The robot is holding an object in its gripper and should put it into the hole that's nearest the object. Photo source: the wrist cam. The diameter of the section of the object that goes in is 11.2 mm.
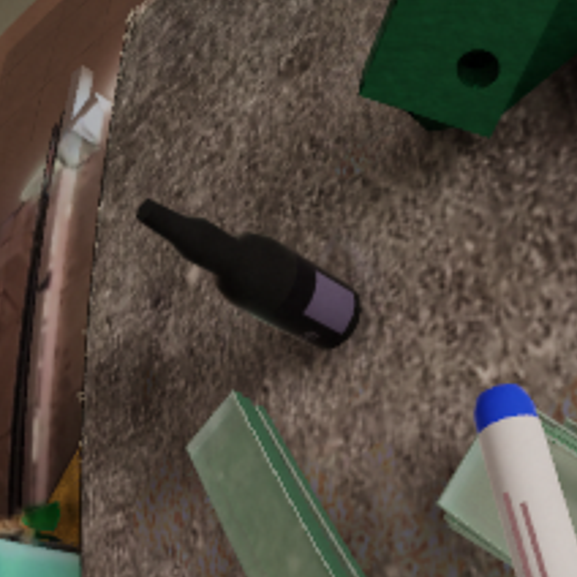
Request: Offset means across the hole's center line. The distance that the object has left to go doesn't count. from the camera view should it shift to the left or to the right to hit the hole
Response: to the right
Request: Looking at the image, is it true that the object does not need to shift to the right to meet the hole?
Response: No
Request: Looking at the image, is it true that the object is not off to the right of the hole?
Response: Yes
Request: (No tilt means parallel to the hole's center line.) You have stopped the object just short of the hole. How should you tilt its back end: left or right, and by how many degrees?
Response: Left, 9.1°
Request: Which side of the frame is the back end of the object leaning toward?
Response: Right
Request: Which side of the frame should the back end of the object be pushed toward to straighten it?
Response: Left
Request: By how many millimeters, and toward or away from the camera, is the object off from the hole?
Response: 2.1 mm toward the camera.
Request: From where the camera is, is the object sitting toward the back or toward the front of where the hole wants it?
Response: front
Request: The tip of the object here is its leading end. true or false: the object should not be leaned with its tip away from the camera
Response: false
